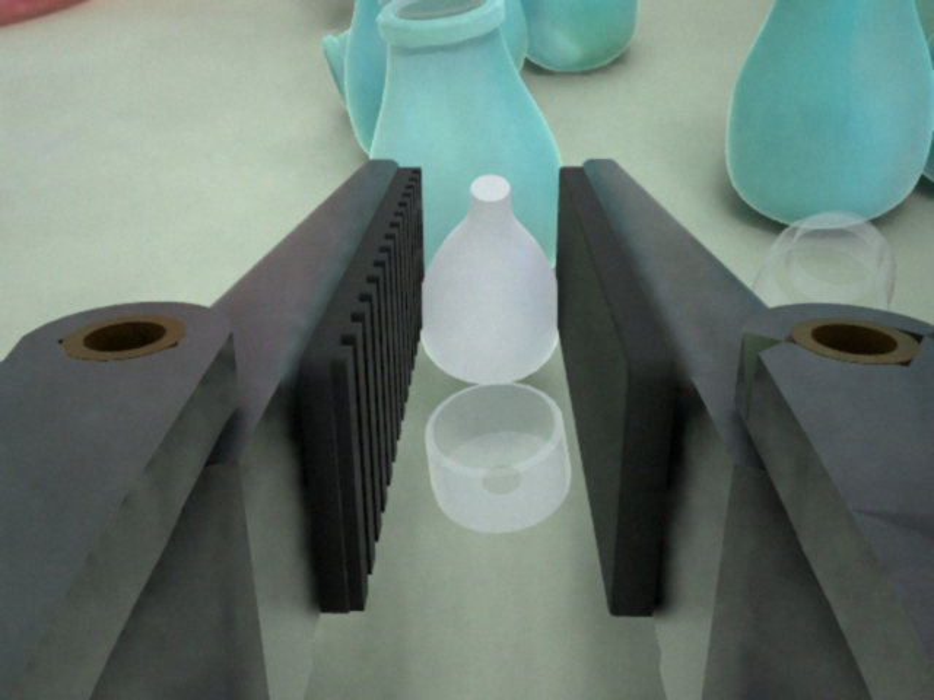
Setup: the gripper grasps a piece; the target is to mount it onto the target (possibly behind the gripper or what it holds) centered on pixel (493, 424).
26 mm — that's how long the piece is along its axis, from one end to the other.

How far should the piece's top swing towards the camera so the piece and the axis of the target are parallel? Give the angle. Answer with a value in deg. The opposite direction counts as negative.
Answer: -15

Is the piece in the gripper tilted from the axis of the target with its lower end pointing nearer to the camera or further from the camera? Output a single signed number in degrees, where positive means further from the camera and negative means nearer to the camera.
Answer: 15

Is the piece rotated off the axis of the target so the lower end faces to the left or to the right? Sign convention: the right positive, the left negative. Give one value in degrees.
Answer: -5

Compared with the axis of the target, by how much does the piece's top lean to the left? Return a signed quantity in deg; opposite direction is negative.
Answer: -5

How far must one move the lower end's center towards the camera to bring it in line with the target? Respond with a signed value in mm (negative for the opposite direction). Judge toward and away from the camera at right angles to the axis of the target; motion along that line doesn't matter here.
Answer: 10

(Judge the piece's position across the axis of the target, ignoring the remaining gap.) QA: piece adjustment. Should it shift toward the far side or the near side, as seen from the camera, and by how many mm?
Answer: Near side, 10 mm
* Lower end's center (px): [489, 328]
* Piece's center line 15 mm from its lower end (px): [490, 254]
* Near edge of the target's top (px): [500, 475]
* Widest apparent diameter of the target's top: 141 px
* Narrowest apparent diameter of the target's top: 95 px
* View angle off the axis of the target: 47°
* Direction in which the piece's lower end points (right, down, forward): [0.01, 0.61, 0.79]
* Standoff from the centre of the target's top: 9 mm
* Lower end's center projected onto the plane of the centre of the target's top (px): [496, 378]
